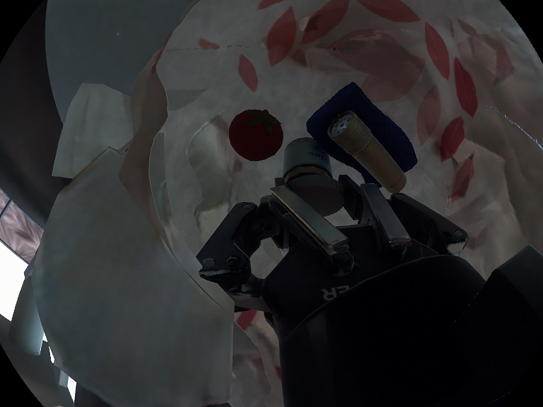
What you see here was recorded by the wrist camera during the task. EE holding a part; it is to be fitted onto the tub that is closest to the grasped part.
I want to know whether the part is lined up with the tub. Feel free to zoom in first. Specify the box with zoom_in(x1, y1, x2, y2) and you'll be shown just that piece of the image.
zoom_in(250, 130, 370, 250)
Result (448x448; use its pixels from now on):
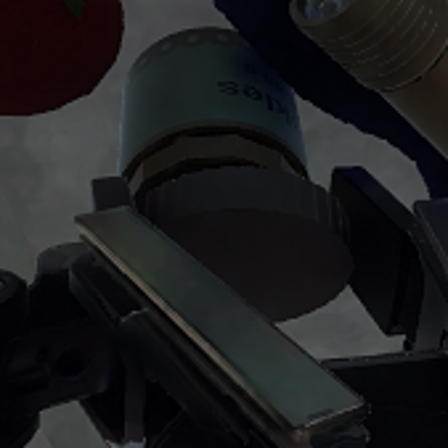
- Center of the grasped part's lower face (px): (236, 236)
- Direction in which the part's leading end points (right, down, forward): [0.08, -0.86, 0.50]
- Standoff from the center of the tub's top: 9.1 mm
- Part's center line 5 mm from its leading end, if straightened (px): (238, 253)
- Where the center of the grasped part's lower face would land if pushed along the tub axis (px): (234, 206)

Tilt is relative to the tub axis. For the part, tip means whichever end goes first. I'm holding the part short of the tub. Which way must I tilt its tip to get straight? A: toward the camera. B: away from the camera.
B

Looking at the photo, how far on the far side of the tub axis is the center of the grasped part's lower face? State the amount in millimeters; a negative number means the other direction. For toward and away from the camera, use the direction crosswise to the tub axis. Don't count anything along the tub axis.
-6.2

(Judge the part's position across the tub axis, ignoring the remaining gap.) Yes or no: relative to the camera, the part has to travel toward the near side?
No

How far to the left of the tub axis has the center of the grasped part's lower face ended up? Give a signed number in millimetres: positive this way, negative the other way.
-4.5

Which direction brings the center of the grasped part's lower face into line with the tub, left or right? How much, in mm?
4.5 mm left
